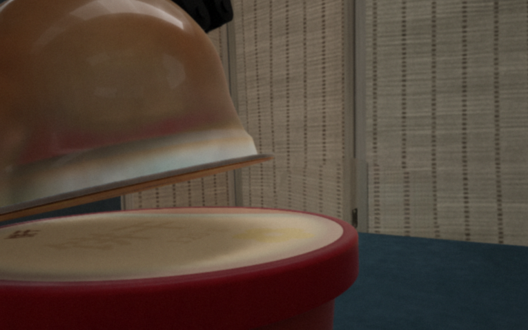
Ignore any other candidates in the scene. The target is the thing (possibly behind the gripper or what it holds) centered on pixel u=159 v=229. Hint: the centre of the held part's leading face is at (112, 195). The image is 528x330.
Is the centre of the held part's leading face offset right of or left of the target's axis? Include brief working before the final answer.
Bottom at (112, 195), target at (159, 229)
Gap along the axis ≈ 11.3 mm
Pushed straight on, it lands at (113, 234)
Its miss has a component of 46.4 px left
Scale that way ≈ 3.5 px/mm
Offset = 46.4 / 3.5 = 13.3 mm
Answer: left
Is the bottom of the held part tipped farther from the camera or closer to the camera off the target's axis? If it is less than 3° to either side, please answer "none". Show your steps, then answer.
If it were straight, the held part would be seen about 86° from end-on
It's seen about 91° from end-on
Its top leans 91 - 86 = 5° farther from the camera, so its bottom points closer to the camera
Answer: closer
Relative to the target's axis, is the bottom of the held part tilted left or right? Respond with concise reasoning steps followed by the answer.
Bottom at (112, 195)
50 mm back along its center line: (74, 27)
If it were straight, that would be at (107, 21)
The difference has a component of 34.0 px left
At about 3.71 px/mm, that's 34.0 / 3.71 = 9.2 mm
Its top leans asin(9.2 / 50) = 11° that way, so its bottom points right
Answer: right
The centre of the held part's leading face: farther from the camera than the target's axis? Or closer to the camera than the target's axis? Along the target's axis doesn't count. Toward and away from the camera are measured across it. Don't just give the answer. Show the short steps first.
Bottom at (112, 195), target at (159, 229)
Gap along the axis ≈ 11.3 mm
Pushed straight on, it lands at (113, 234)
Its miss has a component of 1.9 px closer to the camera
Scale that way ≈ 0.54 px/mm
Offset = 1.9 / 0.54 = 3.5 mm
Answer: closer
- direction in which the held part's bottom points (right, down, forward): [0.22, 0.97, -0.01]
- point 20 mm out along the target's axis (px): (157, 164)
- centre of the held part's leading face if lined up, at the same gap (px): (158, 192)
